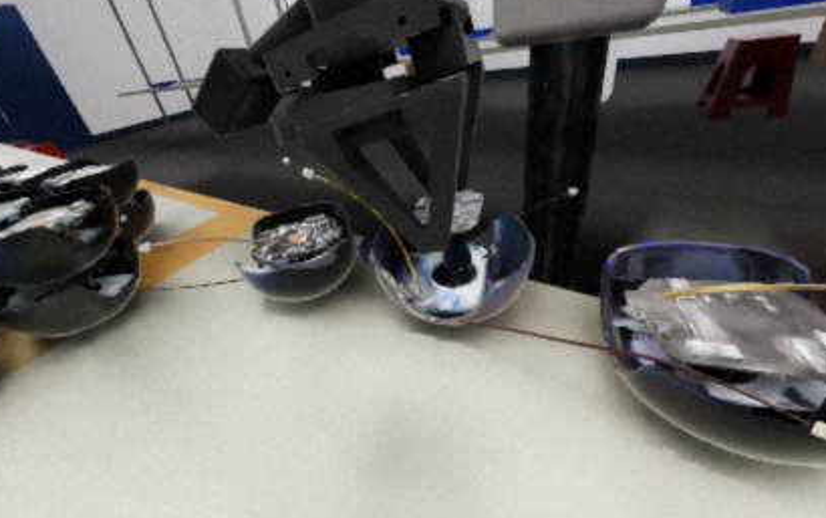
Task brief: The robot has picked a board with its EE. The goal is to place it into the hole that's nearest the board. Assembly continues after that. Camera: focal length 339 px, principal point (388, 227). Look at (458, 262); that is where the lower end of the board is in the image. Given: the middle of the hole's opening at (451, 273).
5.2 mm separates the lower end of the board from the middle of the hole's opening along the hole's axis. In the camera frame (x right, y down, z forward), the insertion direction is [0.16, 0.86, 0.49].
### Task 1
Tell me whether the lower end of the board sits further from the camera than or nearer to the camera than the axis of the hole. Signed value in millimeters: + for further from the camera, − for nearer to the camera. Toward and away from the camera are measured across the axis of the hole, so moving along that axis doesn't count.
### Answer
3
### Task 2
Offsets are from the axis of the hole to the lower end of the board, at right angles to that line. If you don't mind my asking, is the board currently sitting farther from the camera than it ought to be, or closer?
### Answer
farther
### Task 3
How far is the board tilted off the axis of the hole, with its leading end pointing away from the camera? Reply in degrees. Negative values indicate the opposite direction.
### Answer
-5
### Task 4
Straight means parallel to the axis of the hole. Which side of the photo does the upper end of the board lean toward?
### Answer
The left.
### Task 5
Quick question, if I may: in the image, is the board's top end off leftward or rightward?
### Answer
It is off 9° leftward.
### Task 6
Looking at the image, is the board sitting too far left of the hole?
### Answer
No
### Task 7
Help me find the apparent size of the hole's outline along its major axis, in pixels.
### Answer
42
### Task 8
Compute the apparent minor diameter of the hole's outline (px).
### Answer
26
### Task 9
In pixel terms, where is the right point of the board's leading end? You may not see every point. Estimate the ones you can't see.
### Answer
(472, 259)
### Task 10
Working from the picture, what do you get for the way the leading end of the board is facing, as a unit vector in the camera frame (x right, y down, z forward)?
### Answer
[0.29, 0.87, 0.39]
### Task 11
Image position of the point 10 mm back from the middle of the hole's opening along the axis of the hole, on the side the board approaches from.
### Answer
(450, 259)
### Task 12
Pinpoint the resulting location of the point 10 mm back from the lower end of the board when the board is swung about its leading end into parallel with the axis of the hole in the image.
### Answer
(457, 247)
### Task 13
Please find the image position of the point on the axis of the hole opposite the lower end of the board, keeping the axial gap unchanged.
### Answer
(451, 266)
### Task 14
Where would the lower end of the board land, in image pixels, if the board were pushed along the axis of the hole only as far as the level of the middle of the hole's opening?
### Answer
(458, 269)
